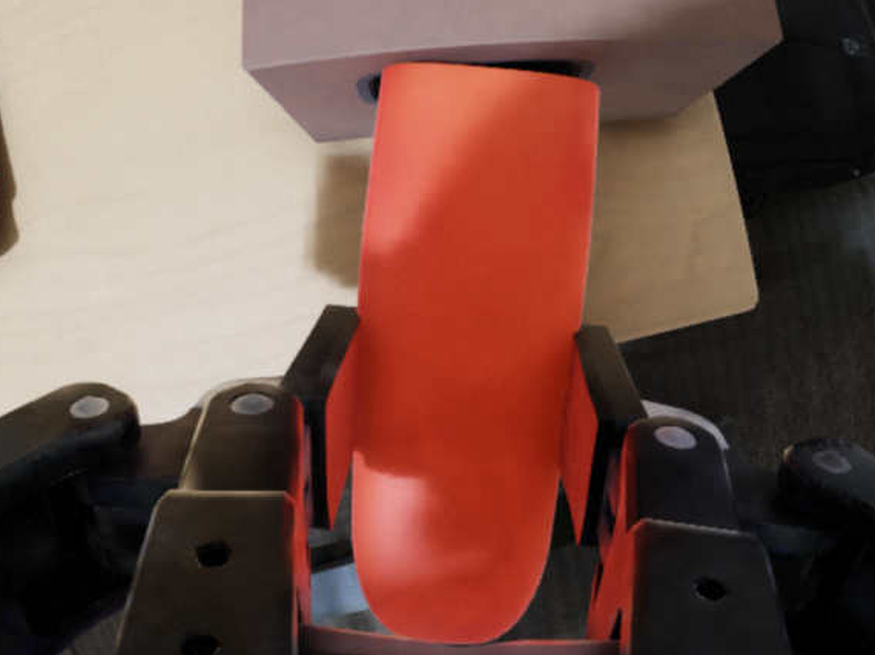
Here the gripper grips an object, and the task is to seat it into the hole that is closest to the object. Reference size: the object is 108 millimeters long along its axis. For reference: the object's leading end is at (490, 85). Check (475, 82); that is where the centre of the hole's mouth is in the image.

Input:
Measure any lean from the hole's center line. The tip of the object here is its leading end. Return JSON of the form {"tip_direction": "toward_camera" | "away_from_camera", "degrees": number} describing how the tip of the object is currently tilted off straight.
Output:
{"tip_direction": "away_from_camera", "degrees": 3}
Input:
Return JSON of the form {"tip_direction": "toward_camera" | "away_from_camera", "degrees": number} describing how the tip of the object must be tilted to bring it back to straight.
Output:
{"tip_direction": "toward_camera", "degrees": 3}
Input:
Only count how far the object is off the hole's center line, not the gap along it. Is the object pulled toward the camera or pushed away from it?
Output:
pulled
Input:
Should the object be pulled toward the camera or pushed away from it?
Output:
pushed
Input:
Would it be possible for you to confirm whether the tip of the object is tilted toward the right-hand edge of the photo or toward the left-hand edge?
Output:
It is tilted toward the right-hand edge.
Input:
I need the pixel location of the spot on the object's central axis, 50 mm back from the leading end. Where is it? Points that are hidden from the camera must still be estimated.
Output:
(467, 350)
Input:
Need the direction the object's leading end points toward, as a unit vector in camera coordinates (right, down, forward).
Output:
[0.09, -1.00, 0.05]
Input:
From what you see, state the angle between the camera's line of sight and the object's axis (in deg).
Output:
70°
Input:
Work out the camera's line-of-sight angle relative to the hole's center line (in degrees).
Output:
72°
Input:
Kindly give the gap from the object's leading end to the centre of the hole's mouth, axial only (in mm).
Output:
4 mm
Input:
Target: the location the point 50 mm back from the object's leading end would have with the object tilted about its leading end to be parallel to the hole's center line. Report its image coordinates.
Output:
(514, 348)
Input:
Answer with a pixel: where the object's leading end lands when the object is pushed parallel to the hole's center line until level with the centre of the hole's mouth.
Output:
(488, 68)
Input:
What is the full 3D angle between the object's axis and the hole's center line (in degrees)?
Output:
10°
